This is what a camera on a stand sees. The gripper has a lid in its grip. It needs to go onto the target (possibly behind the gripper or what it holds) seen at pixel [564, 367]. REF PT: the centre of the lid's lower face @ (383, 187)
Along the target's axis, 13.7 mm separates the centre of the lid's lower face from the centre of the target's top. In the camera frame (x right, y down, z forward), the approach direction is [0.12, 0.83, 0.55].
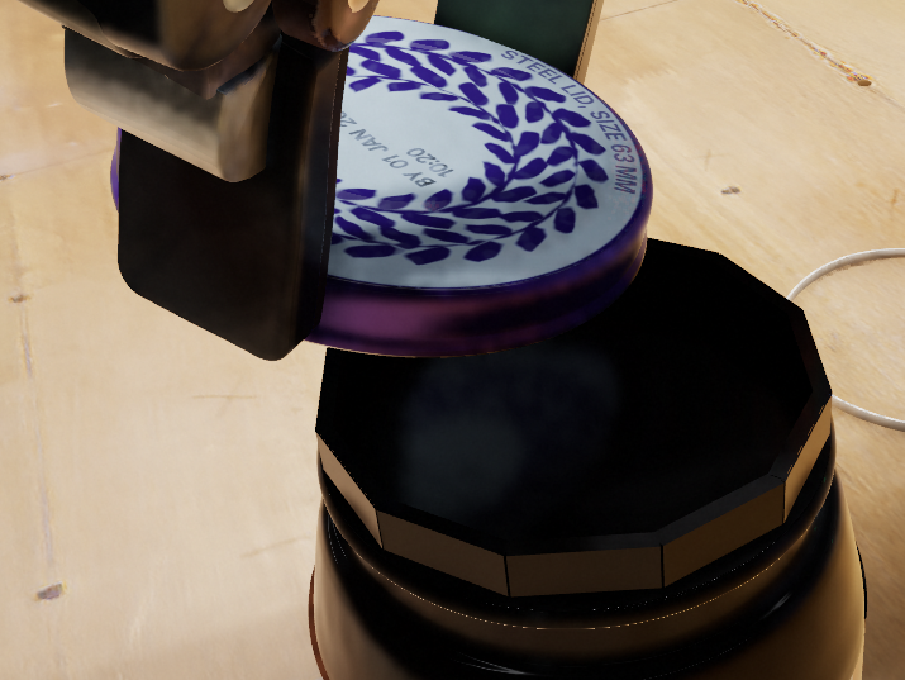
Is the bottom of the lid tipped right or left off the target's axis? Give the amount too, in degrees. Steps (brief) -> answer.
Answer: Bottom at (383, 187)
10 mm back along its center line: (393, 118)
If it were straight, that would be at (372, 117)
The difference has a component of 21.2 px right
At about 8.18 px/mm, that's 21.2 / 8.18 = 2.6 mm
Its upper end leans asin(2.6 / 10) = 15° that way, so its bottom points left
So: left, 15 deg
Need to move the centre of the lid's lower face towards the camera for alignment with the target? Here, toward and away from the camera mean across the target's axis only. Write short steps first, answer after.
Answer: Bottom at (383, 187), target at (564, 367)
Gap along the axis ≈ 13.7 mm
Pushed straight on, it lands at (397, 276)
Its miss has a component of 110.1 px away from the camera
Scale that way ≈ 4.77 px/mm
Offset = 110.1 / 4.77 = 23.1 mm
So: yes
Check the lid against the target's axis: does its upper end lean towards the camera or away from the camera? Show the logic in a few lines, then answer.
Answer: If it were straight, the lid would be seen about 60° from end-on
It's seen about 58° from end-on
Its upper end leans 60 - 58 = 2° towards the camera, so its bottom points away from the camera
So: towards
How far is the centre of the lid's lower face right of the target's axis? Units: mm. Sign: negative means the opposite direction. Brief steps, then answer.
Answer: Bottom at (383, 187), target at (564, 367)
Gap along the axis ≈ 13.7 mm
Pushed straight on, it lands at (397, 276)
Its miss has a component of 155.0 px left
Scale that way ≈ 8.05 px/mm
Offset = 155.0 / 8.05 = 19.3 mm
So: -19.3
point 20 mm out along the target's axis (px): (553, 223)
